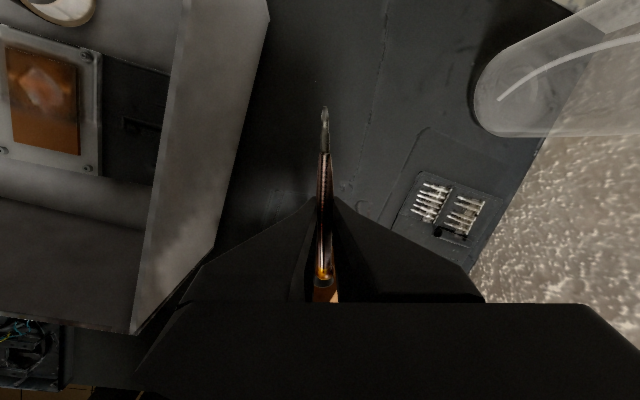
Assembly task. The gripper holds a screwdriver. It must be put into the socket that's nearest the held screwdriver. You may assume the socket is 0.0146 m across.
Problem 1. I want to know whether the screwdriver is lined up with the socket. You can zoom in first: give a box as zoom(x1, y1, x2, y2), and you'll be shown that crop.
zoom(270, 190, 390, 310)
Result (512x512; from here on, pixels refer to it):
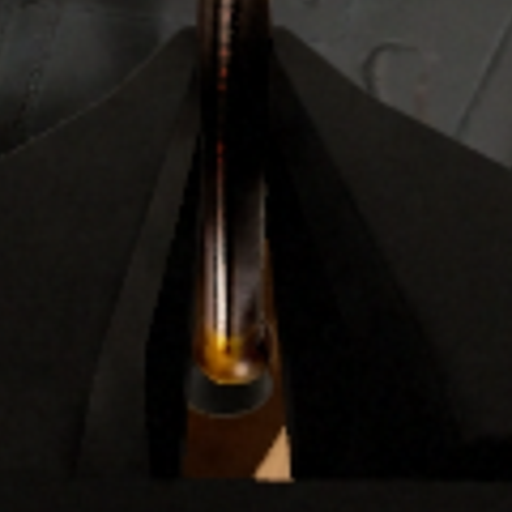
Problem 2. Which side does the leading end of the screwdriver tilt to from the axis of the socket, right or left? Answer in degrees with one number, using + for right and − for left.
-0.5
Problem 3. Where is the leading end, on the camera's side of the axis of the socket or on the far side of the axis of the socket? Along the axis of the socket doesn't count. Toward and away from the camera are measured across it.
far side
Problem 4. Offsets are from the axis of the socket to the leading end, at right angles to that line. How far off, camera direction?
1.7 mm too far from the camera.
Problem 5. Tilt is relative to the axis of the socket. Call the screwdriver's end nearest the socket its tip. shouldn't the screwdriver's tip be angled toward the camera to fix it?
yes
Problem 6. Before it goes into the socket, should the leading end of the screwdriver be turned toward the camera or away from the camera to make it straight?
toward
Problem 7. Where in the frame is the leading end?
[233, 352]
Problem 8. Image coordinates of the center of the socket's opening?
[224, 384]
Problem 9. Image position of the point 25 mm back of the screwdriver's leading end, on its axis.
[233, 249]
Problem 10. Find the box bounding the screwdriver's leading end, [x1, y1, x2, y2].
[192, 318, 273, 389]
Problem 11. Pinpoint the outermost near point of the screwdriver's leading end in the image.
[233, 389]
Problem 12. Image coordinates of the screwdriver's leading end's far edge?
[232, 318]
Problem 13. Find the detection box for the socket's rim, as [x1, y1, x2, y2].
[181, 356, 268, 414]
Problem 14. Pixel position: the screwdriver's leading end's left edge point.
[192, 352]
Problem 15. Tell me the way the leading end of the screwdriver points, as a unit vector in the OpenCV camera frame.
[0.01, 0.83, 0.55]
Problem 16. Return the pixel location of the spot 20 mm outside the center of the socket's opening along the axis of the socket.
[222, 276]
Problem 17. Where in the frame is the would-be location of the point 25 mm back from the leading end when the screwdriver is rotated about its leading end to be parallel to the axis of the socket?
[231, 215]
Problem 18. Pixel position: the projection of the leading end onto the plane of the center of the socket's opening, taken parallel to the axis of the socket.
[233, 377]
